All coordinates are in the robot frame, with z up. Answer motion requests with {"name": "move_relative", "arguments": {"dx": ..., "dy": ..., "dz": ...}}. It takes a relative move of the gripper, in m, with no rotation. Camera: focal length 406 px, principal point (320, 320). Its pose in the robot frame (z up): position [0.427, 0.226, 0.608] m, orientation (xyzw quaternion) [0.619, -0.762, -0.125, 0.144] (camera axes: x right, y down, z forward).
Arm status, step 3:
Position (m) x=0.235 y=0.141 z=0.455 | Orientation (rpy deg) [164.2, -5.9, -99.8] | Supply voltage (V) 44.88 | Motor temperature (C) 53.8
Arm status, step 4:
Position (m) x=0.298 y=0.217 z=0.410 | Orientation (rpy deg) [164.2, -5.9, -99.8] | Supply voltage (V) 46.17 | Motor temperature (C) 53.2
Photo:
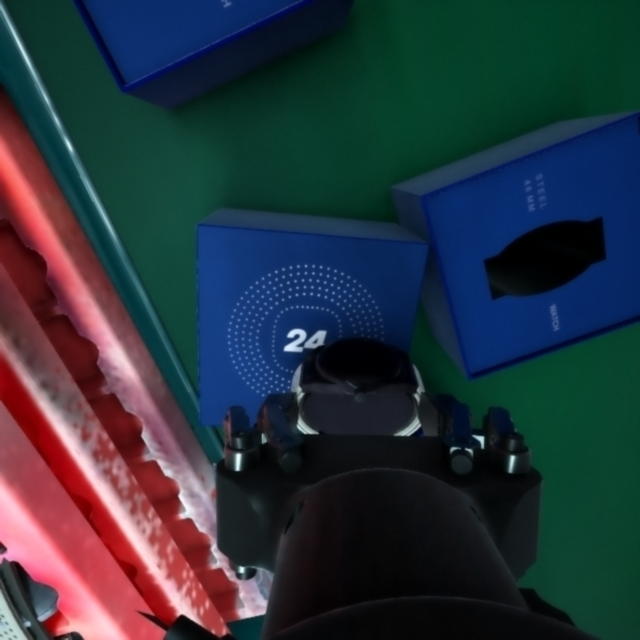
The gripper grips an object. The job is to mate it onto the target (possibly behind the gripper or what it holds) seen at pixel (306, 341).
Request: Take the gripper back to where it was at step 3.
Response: {"name": "move_relative", "arguments": {"dx": -0.063, "dy": -0.076, "dz": 0.045}}
